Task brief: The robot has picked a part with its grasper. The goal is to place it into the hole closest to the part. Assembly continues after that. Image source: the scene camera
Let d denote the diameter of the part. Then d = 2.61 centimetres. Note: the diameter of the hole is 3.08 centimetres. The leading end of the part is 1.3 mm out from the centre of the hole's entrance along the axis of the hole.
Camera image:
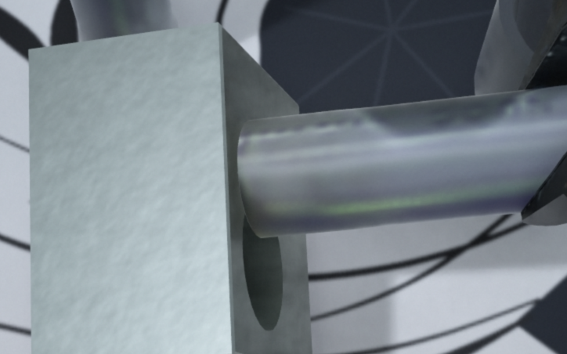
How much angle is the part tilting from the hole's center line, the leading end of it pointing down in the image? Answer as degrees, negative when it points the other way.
-1
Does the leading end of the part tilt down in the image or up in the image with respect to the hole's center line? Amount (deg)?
Up, 1°
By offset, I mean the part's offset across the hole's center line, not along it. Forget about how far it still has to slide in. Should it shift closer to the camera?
No
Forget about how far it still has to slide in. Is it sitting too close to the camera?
Yes
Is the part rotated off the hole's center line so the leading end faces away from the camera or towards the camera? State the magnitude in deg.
0°
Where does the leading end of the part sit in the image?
[255, 179]
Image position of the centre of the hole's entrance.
[263, 262]
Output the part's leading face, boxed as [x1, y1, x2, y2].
[236, 120, 271, 238]
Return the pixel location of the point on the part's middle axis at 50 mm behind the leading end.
[479, 156]
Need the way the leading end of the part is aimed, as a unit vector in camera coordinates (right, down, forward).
[-0.97, 0.09, 0.21]
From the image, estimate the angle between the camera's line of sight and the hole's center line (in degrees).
74°
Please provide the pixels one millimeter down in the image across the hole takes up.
4.4
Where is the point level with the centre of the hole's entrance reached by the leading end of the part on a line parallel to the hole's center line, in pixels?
[249, 179]
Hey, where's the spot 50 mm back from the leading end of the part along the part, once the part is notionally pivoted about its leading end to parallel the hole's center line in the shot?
[479, 153]
